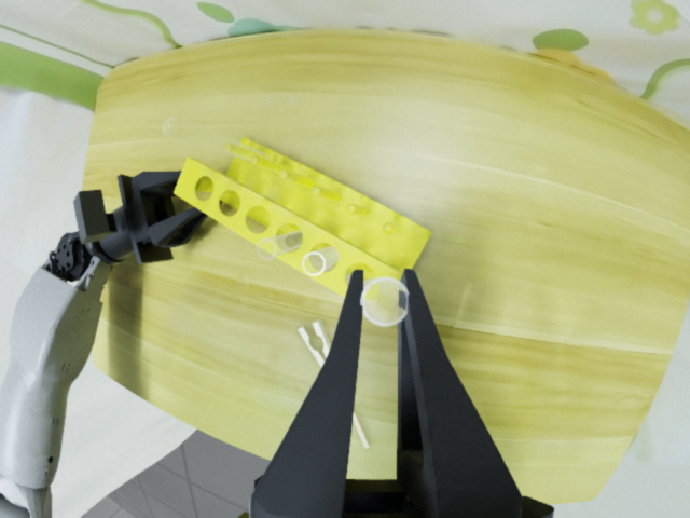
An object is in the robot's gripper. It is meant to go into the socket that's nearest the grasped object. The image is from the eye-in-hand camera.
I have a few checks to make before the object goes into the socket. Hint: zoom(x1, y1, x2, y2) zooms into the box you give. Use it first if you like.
zoom(300, 250, 410, 360)
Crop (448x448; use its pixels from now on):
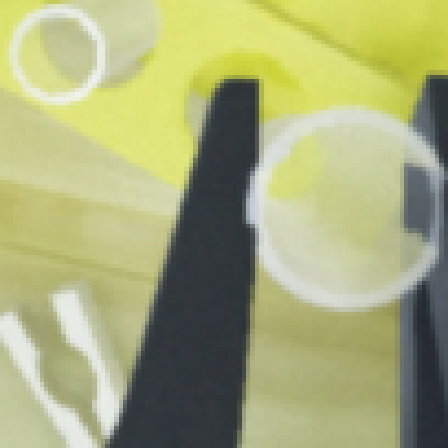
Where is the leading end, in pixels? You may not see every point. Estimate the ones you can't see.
[281, 157]
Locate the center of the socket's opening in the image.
[244, 113]
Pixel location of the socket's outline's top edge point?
[245, 51]
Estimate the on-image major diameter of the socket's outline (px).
124 px
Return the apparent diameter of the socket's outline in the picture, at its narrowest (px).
119 px
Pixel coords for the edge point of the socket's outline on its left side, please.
[183, 111]
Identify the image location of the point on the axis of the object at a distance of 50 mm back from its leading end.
[294, 167]
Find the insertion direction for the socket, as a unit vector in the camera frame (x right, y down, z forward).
[0.21, -0.12, 0.97]
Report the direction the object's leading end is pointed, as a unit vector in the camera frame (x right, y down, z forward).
[0.04, 0.07, 1.00]
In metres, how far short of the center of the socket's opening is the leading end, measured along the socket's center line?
Can't tell exactly when looking along the axis: roughly 0.0000 to 0.0130 m. A look from the side would settle it.
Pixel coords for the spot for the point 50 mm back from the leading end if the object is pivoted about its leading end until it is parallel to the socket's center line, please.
[233, 234]
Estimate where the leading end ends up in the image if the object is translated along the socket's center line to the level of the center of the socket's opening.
[287, 148]
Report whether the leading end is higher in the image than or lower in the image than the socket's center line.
Lower
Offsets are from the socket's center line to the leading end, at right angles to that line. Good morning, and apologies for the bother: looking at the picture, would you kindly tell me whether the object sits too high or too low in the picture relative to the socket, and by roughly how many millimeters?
Too low, by 6.2 mm
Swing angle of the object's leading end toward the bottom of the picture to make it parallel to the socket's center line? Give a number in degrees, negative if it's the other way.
-11.2
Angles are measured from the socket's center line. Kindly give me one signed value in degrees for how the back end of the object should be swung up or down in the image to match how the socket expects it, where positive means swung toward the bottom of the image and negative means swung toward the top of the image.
+11.2°
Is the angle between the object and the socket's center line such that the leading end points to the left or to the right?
Left
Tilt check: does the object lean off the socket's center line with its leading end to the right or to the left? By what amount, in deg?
Left, 9.6 degrees
